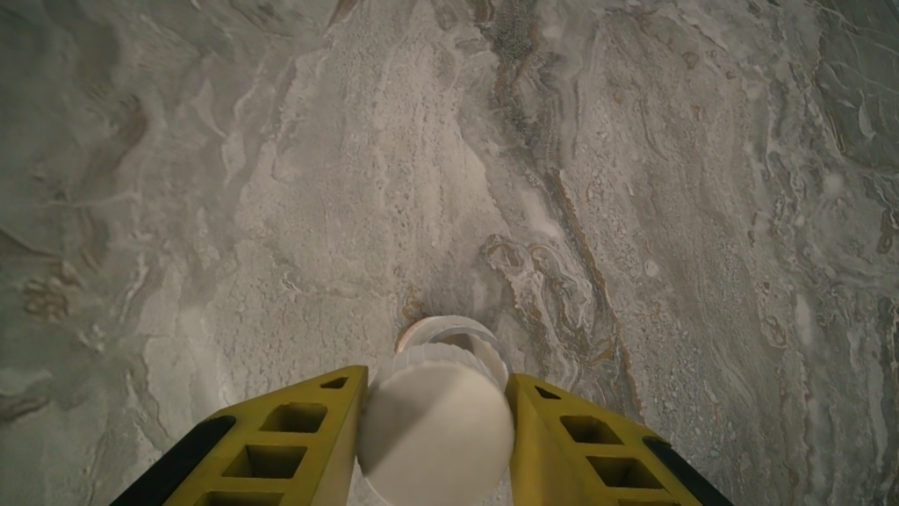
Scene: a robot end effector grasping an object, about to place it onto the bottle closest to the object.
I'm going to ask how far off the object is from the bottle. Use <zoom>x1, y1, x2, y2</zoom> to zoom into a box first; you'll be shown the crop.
<zoom>250, 166, 590, 506</zoom>
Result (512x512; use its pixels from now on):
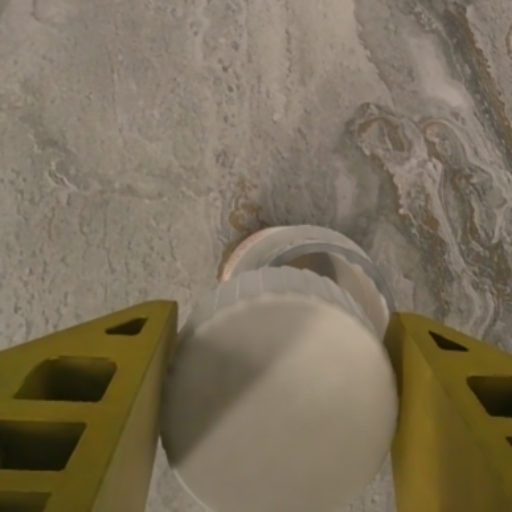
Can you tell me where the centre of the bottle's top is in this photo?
[321, 324]
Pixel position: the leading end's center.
[276, 370]
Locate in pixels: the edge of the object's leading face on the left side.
[169, 372]
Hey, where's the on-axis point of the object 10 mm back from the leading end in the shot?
[279, 396]
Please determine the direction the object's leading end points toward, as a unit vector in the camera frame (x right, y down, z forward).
[-0.09, -0.01, 1.00]
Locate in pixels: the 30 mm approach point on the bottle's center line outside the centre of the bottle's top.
[355, 356]
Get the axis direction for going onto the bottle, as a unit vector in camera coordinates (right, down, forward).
[-0.15, 0.18, 0.97]
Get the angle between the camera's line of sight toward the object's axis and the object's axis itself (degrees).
25.0
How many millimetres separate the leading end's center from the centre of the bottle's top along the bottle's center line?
Unclear when looking along the axis: roughly 0 to 14 mm. A look from the side would settle it.
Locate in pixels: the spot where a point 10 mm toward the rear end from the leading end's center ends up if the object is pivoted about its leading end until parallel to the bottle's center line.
[283, 385]
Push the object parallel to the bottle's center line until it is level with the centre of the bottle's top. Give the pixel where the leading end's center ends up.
[271, 358]
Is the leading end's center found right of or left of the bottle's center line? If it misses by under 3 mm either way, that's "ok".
left
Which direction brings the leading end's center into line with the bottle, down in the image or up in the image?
up
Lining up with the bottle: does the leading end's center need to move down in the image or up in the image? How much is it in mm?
7 mm up
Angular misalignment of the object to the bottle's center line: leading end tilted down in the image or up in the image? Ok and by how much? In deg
10.9° up
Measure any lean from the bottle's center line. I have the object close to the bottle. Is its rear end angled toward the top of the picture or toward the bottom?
Bottom
